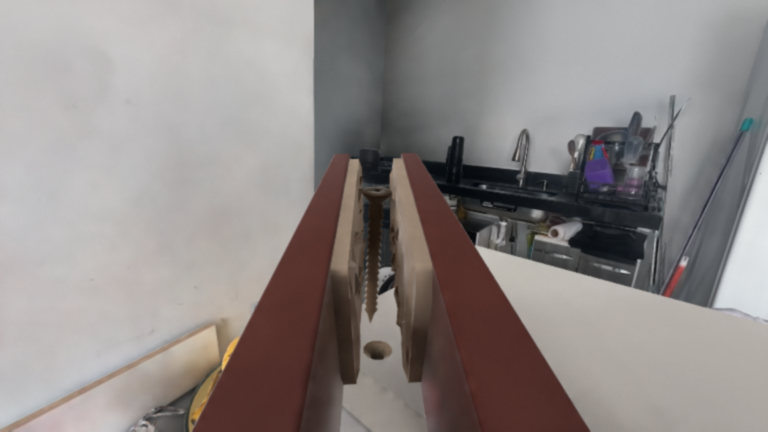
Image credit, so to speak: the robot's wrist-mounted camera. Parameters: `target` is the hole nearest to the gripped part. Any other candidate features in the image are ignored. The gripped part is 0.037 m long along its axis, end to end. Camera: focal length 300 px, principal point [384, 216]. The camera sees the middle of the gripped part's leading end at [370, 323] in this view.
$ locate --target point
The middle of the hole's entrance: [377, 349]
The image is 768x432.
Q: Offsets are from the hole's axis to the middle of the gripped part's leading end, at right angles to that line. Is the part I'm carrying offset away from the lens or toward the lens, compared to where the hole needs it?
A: It's offset away from the lens.

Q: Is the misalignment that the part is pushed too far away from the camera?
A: Yes
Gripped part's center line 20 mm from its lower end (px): [373, 256]
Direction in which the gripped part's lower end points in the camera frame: [-0.06, 0.94, 0.33]
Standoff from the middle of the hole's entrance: 7 mm
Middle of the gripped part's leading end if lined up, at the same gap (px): [378, 327]
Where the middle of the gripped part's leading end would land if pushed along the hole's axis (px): [369, 345]
